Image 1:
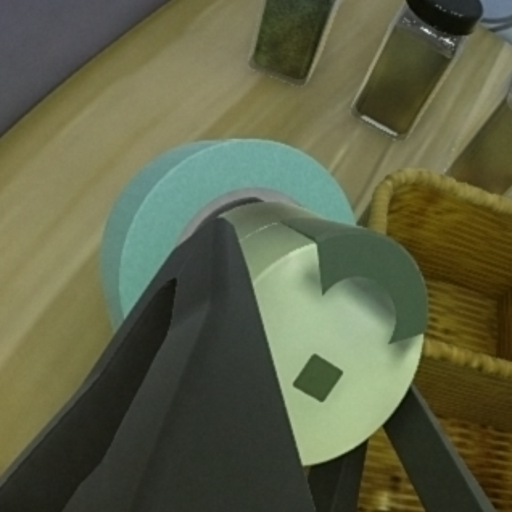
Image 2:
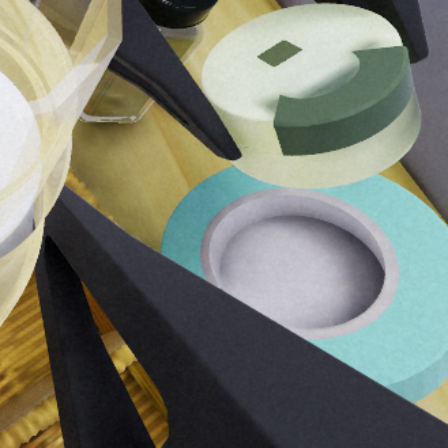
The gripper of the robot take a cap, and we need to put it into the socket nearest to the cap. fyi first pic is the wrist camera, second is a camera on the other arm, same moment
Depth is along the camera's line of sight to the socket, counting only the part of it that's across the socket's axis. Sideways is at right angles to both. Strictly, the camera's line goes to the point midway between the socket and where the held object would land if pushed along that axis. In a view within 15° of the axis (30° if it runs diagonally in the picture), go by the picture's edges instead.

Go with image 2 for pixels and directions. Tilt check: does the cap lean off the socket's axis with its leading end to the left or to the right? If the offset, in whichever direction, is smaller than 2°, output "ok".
ok
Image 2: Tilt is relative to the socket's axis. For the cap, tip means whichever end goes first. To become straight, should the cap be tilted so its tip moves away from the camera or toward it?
It should be tilted so its tip moves away from the camera.
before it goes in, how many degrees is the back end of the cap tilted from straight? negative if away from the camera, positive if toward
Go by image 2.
-3°
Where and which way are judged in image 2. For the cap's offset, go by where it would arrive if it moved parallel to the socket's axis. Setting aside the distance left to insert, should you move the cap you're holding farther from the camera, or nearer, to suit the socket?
Nearer
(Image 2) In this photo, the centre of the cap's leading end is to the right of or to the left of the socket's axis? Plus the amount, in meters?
0.0163 m right
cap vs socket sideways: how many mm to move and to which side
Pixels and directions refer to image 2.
16.3 mm, left
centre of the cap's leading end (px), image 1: (263, 311)
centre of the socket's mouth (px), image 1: (252, 275)
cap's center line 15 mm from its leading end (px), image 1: (294, 334)
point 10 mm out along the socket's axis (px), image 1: (266, 282)
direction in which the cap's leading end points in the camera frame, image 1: [-0.45, -0.33, 0.83]
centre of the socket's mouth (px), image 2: (288, 256)
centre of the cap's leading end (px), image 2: (307, 122)
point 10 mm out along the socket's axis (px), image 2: (283, 245)
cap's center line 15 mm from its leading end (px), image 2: (298, 90)
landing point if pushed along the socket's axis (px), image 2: (328, 206)
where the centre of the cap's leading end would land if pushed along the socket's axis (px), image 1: (183, 263)
